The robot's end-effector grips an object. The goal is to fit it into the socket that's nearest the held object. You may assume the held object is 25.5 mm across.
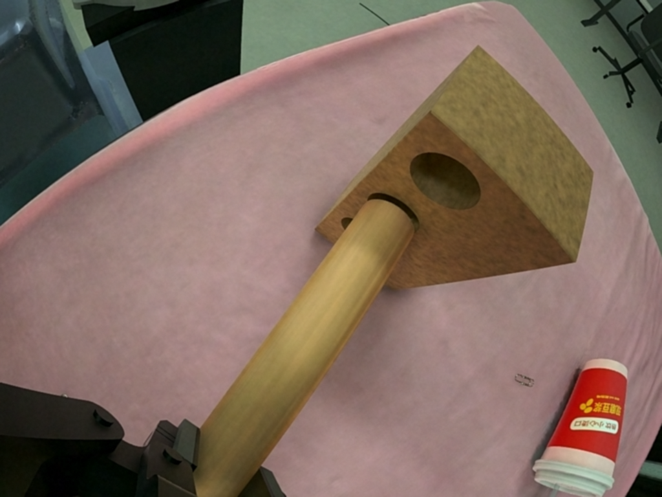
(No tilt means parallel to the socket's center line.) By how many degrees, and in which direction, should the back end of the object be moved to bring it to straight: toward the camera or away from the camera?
5.5°, away from the camera

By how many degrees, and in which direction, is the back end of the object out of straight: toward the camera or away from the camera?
5.5°, toward the camera

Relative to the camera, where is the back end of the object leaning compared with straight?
Toward the camera
